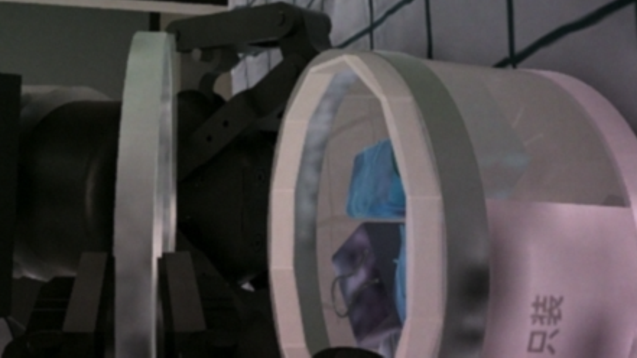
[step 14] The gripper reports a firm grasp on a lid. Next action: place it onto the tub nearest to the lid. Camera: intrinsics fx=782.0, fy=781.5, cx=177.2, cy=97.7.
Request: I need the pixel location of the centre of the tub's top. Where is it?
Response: (324, 236)
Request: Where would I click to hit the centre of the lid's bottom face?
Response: (170, 231)
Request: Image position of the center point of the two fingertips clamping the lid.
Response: (135, 313)
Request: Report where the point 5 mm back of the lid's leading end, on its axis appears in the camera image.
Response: (151, 230)
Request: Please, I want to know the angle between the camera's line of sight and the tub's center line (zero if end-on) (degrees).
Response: 69 degrees
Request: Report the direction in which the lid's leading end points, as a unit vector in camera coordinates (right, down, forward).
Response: [1.00, 0.02, -0.03]
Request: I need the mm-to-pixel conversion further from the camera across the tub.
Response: 1.4
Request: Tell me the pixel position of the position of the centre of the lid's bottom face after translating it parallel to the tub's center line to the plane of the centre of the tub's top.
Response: (314, 234)
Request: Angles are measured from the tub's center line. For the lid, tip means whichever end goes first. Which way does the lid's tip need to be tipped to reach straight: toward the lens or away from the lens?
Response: Away from the lens, by 12°.
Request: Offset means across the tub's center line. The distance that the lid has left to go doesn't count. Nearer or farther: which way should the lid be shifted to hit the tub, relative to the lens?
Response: Nearer
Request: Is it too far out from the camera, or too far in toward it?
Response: Too far out from the camera, 7 mm.
